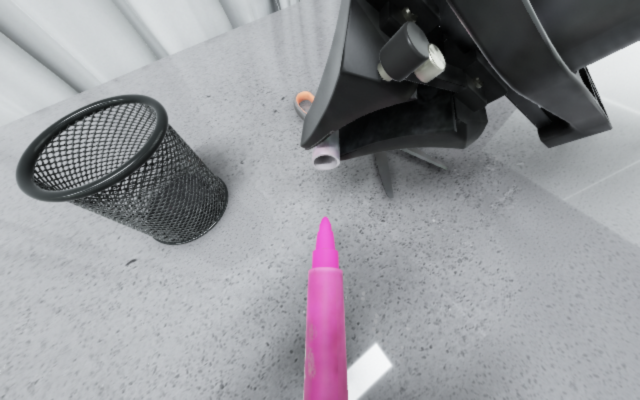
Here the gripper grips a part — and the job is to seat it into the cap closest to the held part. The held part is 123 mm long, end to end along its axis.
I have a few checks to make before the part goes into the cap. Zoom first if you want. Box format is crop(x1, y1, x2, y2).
crop(250, 140, 400, 290)
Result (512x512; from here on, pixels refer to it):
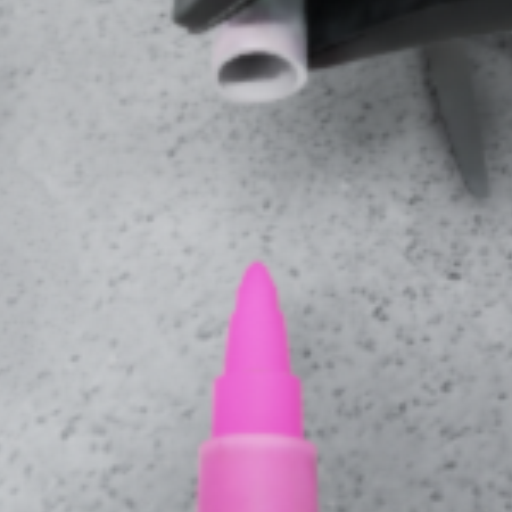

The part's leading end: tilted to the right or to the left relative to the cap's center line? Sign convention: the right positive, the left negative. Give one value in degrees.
0.2

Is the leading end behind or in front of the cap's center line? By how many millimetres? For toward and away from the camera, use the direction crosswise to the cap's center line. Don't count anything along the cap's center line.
behind, 3.2 mm

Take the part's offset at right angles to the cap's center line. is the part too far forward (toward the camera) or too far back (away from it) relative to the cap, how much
too far back, 3.2 mm

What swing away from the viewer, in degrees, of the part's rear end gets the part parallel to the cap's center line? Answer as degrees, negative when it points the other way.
2.0
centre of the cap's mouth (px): (257, 77)
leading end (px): (257, 262)
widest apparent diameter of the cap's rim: 79 px
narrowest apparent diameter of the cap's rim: 48 px
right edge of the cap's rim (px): (298, 76)
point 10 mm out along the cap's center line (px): (258, 131)
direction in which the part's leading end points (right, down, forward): [0.01, -0.88, 0.47]
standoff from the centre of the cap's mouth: 30.0 mm
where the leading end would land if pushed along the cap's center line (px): (256, 89)
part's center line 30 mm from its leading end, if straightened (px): (258, 487)
